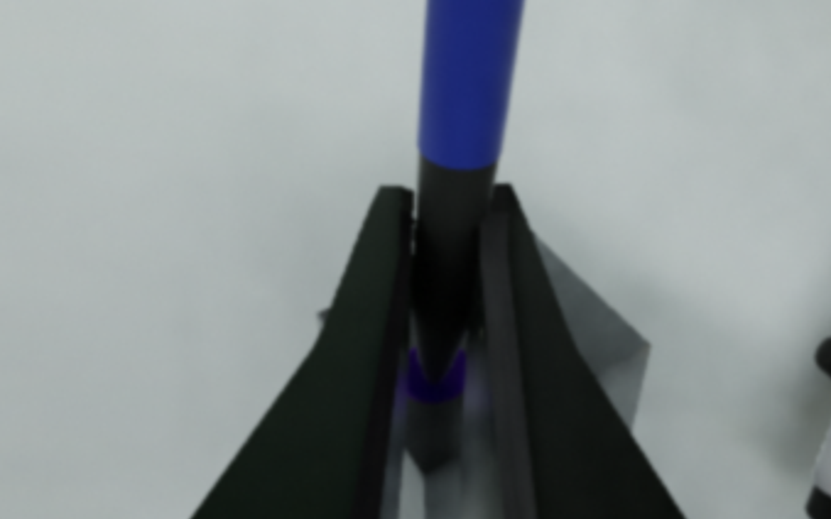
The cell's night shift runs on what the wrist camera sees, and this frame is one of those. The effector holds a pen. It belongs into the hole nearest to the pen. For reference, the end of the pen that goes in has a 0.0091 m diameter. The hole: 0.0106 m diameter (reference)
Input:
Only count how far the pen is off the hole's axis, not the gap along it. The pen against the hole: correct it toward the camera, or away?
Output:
away
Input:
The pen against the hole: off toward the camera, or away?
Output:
toward the camera
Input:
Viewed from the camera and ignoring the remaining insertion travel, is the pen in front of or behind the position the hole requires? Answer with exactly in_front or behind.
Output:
in_front
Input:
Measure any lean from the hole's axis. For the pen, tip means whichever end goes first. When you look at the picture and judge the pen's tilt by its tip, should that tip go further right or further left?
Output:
The tip should go further right.
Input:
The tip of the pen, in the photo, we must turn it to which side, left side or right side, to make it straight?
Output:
right
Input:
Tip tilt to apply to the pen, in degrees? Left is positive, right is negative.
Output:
-5°
